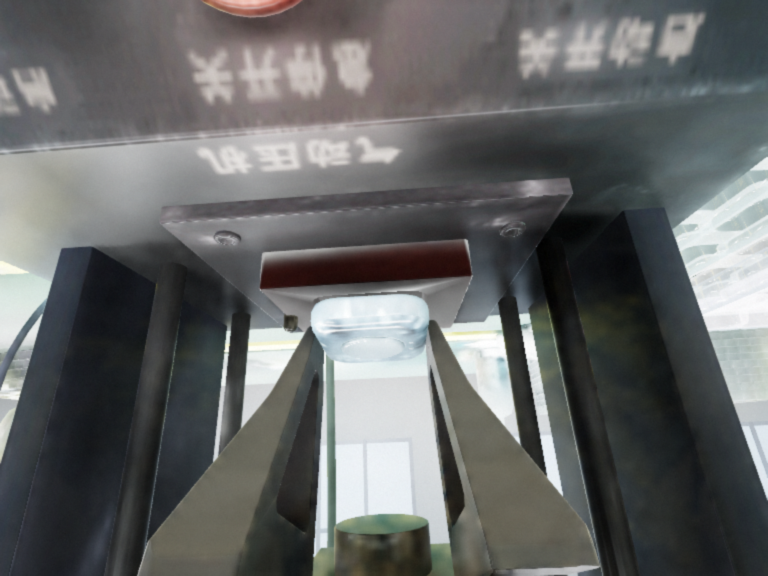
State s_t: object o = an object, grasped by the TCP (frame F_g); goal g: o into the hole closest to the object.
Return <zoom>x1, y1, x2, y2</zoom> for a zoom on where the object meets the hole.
<zoom>150, 20, 510, 380</zoom>
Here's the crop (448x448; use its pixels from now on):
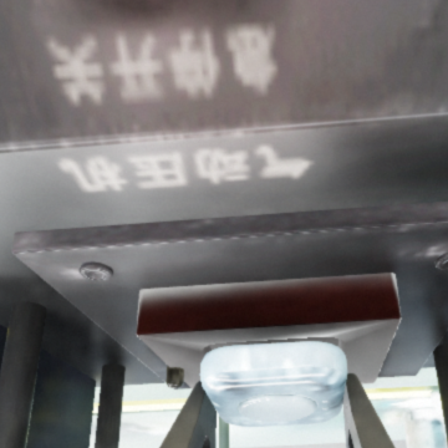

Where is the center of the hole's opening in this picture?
(277,363)

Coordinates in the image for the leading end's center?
(276,374)

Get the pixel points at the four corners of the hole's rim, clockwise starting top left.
(197,344), (345,335), (339,378), (226,385)

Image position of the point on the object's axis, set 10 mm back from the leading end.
(277,406)

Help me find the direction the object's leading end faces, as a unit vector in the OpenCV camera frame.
[-0.04, -0.89, 0.46]

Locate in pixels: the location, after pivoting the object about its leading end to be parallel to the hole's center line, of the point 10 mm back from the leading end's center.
(278,407)

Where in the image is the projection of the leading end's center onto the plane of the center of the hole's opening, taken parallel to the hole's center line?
(275,331)

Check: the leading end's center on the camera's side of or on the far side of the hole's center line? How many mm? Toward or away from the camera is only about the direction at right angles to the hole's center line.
33.6 mm to the camera's side

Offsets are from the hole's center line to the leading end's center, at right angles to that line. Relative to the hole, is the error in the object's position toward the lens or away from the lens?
Toward the lens

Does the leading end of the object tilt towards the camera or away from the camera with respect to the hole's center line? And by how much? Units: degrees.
7° away

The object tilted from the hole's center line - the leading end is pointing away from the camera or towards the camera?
Away

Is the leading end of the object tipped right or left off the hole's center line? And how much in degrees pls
0°

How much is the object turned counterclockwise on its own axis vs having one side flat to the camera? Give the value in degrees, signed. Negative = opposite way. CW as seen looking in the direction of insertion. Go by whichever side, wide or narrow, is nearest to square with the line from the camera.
4

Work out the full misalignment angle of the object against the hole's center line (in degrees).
7
